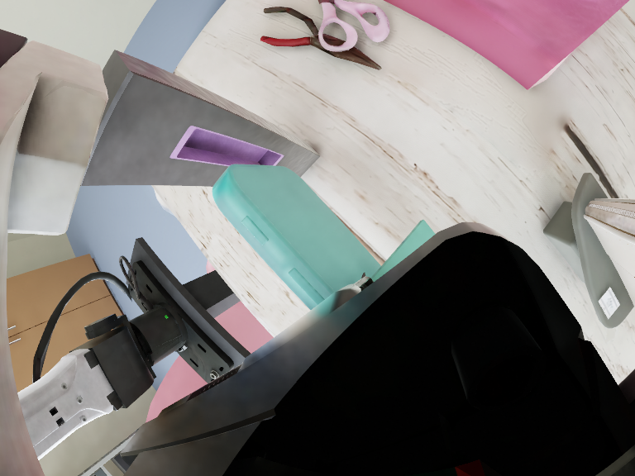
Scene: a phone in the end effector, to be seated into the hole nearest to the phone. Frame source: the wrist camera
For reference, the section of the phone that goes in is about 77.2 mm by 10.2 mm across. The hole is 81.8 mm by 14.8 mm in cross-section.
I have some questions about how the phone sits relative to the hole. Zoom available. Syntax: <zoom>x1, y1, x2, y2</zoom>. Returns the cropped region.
<zoom>90, 10, 440, 360</zoom>
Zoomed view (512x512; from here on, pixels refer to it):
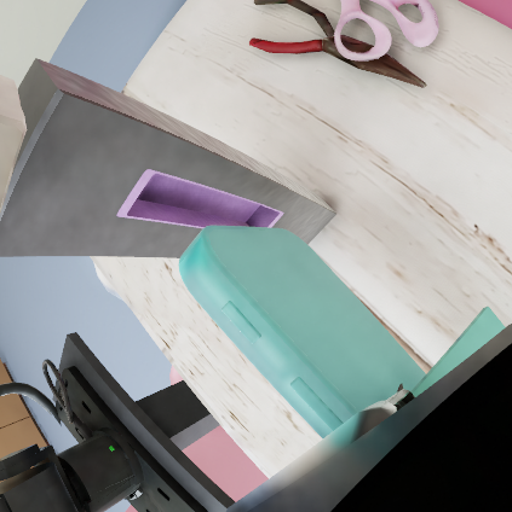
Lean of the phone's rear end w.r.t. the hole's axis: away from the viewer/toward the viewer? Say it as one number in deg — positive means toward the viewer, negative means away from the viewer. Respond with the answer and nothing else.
-7
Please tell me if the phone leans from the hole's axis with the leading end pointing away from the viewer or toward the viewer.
toward
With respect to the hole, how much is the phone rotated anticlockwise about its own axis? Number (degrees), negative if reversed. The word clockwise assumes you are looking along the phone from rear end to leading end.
0
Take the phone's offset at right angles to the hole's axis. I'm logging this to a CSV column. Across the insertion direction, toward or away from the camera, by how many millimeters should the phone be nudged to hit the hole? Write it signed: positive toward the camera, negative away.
-13.0
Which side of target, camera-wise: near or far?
Near.
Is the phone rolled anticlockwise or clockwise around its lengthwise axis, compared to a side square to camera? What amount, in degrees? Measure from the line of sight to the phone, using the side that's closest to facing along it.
anticlockwise, 18°
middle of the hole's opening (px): [220, 212]
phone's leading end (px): [243, 237]
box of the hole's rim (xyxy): [125, 171, 280, 236]
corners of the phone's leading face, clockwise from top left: [200, 222], [288, 227], [269, 246], [175, 254]
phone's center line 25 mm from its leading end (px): [298, 297]
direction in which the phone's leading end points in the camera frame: [-0.68, -0.74, -0.03]
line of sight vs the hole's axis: 61°
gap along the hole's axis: 19.5 mm
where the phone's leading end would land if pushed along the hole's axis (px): [207, 197]
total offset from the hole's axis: 13.0 mm
